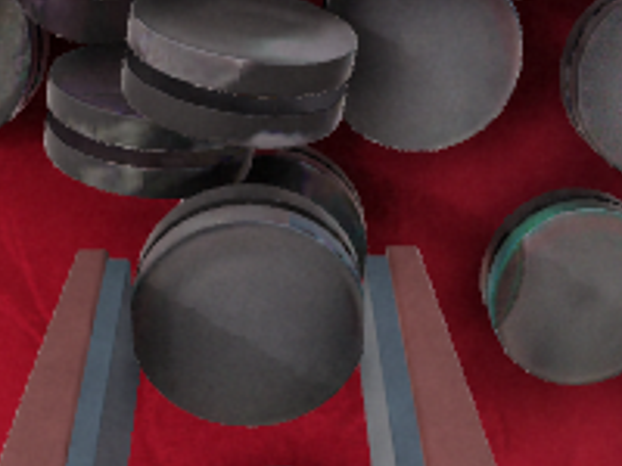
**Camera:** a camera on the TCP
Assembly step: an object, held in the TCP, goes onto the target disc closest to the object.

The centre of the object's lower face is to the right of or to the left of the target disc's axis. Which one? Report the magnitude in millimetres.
2.3 mm left
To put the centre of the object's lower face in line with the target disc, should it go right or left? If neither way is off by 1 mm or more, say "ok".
right
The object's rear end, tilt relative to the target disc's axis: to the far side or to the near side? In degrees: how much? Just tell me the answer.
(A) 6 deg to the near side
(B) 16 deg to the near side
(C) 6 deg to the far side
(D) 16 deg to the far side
C
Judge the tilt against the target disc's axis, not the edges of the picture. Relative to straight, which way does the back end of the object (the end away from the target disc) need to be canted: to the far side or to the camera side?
Camera side
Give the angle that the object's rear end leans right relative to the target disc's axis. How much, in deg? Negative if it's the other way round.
+4
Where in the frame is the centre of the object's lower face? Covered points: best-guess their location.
(248, 286)
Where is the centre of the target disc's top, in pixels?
(267, 252)
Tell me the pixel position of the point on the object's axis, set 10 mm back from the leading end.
(248, 319)
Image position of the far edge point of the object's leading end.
(234, 380)
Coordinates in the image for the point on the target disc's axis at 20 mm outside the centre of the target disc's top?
(262, 296)
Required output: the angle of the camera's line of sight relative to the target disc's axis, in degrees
19
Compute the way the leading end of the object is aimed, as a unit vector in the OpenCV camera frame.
[-0.06, -0.44, 0.90]
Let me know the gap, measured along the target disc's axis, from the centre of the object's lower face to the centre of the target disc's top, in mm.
20.0
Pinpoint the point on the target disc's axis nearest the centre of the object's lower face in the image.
(262, 296)
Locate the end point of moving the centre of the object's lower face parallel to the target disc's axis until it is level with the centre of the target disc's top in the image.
(255, 243)
